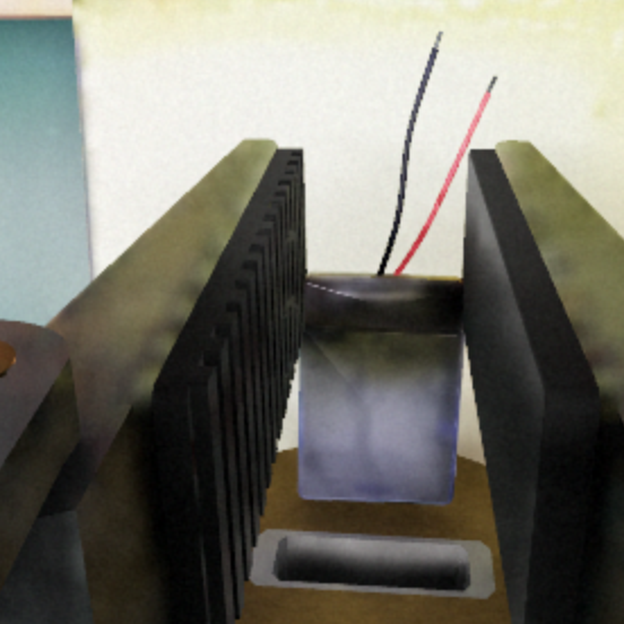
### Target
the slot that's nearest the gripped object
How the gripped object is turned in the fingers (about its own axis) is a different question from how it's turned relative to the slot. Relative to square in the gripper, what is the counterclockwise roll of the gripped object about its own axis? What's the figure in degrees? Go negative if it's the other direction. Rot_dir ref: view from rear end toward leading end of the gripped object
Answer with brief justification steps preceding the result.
Across its leading end, its midline runs from (298, 492) to (452, 499)
Square in the fingers, that would run from (298, 492) to (452, 499)
So it's rolled about 0°
Answer: 0
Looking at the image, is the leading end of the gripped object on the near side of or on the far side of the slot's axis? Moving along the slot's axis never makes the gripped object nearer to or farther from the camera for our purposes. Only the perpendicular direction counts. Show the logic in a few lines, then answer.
Leading end at (375, 496), slot at (372, 562)
Gap along the axis ≈ 1.7 mm
Pushed straight in, it lands at (374, 507)
Its miss has a component of 55.1 px to the far side
Scale that way ≈ 4.8 px/mm
Offset = 55.1 / 4.8 = 11.5 mm
Answer: Far side
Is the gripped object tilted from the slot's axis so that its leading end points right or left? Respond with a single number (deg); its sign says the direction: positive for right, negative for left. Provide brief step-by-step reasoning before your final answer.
Leading end at (375, 496)
50 mm back along its center line: (392, 91)
If it were straight, that would be at (396, 99)
The difference has a component of 4.2 px left
At about 9.22 px/mm, that's 4.2 / 9.22 = 0.5 mm
Its rear end leans asin(0.5 / 50) = 1° that way, so its leading end points right
Answer: 1
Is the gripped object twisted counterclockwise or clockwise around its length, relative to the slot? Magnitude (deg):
1° counterclockwise
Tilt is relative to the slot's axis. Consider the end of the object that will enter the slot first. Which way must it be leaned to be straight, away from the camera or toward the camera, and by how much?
Away from the camera, 9°
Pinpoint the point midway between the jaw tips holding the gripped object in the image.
(384, 237)
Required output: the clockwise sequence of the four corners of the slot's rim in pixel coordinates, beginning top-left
(280, 534), (467, 545), (471, 591), (270, 580)
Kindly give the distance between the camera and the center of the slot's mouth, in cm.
11.4 cm
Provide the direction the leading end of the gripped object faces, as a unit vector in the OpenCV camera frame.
[-0.04, 0.94, 0.33]
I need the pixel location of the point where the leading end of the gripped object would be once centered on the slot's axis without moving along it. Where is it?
(373, 550)
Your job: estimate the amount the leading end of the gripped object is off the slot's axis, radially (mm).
11.5
